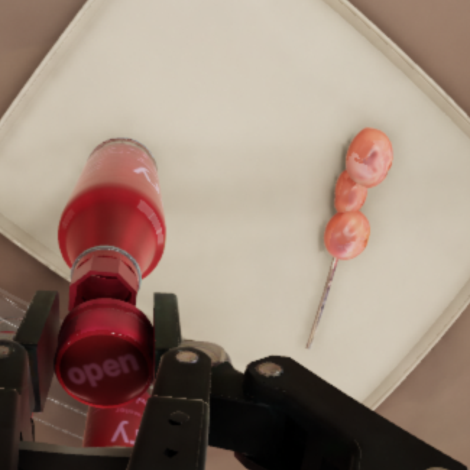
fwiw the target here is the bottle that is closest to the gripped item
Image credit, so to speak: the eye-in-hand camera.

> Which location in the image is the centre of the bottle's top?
(102, 301)
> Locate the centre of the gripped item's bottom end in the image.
(107, 340)
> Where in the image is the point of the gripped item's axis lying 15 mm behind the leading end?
(104, 367)
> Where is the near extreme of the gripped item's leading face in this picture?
(112, 298)
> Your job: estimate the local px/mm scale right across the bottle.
3.0
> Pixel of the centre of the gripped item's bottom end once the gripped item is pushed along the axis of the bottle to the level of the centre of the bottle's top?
(110, 310)
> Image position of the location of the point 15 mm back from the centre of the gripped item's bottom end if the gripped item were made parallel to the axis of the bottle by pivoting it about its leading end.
(104, 367)
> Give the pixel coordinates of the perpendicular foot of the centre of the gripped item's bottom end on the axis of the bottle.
(98, 331)
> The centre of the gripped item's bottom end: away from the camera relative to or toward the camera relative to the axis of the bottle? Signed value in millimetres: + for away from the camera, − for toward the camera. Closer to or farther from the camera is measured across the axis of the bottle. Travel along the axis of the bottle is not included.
+2.9
